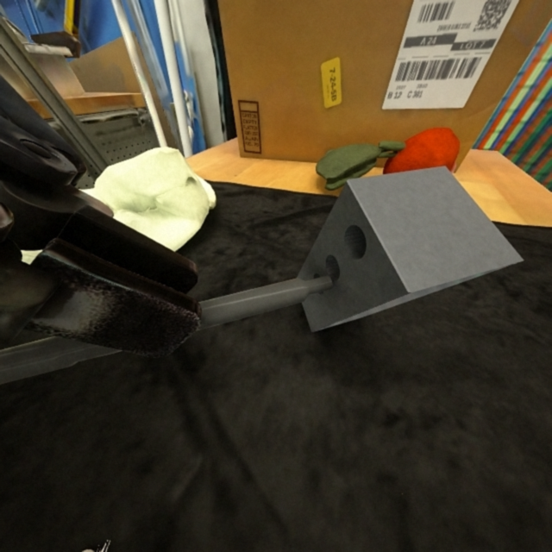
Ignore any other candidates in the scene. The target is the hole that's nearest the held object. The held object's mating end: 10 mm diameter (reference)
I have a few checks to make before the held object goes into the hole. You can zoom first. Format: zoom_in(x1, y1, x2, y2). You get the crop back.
zoom_in(260, 230, 360, 330)
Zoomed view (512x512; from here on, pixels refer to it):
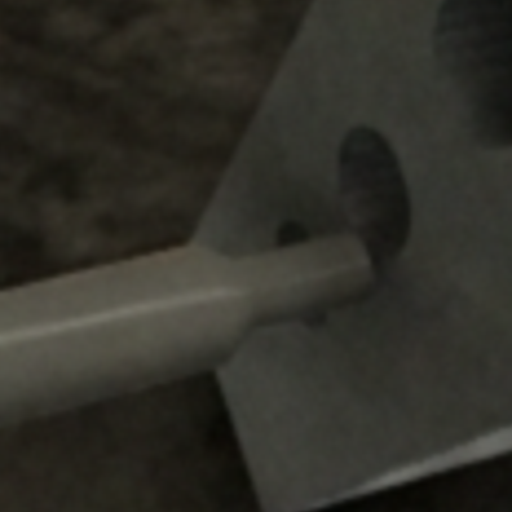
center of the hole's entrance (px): (371, 193)
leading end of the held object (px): (355, 266)
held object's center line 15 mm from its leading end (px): (184, 310)
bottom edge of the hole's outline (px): (389, 260)
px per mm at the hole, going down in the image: 12.5
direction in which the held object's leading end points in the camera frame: [0.96, -0.23, 0.17]
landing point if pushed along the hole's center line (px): (372, 262)
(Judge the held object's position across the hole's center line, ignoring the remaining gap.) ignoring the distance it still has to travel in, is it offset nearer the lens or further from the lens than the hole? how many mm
further from the lens, 2.9 mm
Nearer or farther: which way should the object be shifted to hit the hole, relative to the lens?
Nearer
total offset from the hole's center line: 6.2 mm
